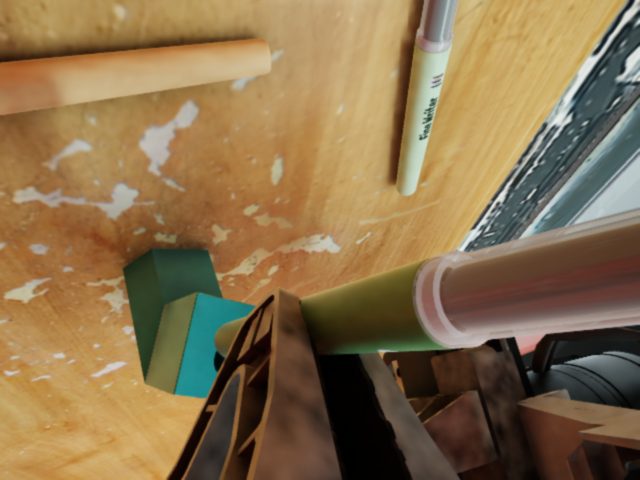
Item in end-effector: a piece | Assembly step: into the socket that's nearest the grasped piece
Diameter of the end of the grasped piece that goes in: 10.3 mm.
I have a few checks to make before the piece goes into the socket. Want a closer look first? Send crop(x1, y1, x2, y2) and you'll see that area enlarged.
crop(140, 290, 290, 440)
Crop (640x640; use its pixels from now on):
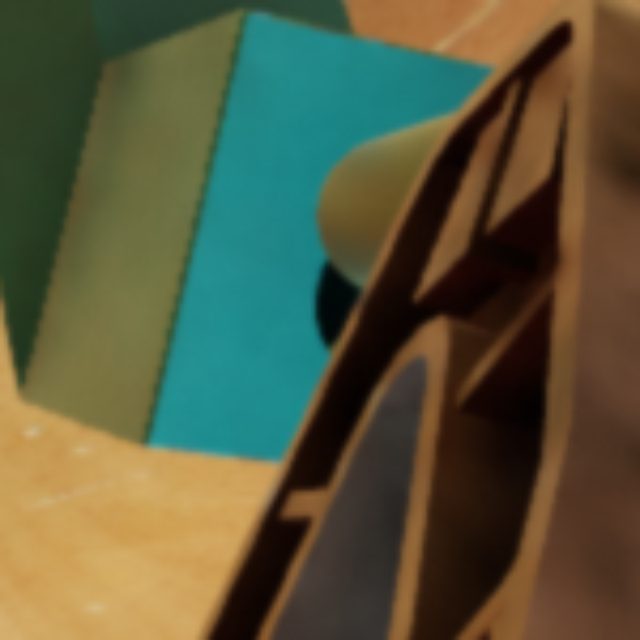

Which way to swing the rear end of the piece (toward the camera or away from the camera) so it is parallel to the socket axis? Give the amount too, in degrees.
Toward, 1 degree

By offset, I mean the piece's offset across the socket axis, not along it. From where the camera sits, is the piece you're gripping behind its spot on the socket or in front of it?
In front

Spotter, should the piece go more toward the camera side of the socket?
No

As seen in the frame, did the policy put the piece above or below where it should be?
Above

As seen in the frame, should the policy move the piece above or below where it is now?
Below
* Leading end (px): (384, 215)
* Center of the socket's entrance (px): (396, 299)
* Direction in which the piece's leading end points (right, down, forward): [-0.51, 0.24, 0.83]
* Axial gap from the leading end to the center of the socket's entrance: 14.8 mm
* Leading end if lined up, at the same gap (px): (474, 304)
